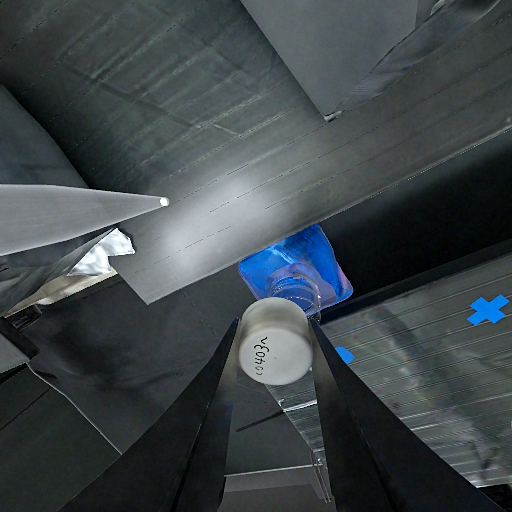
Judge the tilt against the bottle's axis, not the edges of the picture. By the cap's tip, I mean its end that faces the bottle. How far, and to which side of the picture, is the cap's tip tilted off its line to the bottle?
3° to the left
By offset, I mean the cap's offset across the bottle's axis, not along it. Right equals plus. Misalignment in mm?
-11.8 mm
